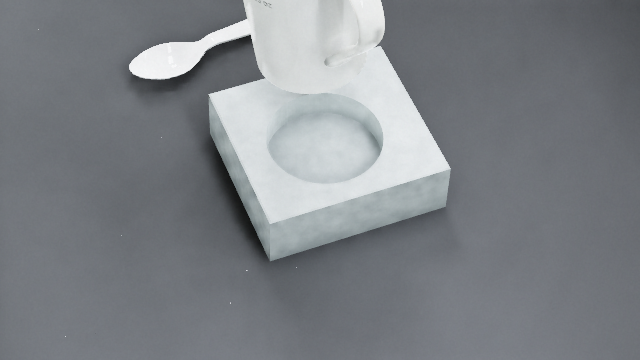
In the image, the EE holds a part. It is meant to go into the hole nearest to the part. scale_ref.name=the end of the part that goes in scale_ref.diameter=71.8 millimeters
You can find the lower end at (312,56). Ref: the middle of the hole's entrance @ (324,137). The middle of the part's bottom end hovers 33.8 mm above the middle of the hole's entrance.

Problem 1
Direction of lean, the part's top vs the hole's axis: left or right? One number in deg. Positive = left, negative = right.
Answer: 4
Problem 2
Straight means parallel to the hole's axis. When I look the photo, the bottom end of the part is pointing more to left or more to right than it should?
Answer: right
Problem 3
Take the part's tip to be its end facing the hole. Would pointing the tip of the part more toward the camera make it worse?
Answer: Yes
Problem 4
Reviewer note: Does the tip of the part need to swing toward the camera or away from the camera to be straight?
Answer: The tip needs to swing 4° away from the camera.
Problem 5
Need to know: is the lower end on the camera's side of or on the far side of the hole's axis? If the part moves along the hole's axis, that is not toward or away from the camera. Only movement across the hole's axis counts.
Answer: far side
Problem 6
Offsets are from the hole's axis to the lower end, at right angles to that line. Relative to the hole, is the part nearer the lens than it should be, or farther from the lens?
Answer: Farther
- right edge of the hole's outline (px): (383,139)
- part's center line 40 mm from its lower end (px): (308,7)
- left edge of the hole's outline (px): (265,135)
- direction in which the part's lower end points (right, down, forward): [0.05, 0.67, 0.74]
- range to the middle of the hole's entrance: 103.8 cm
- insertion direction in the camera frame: [-0.02, 0.62, 0.79]
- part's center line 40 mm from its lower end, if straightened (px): (313,11)
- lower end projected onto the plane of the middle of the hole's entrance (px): (311,92)
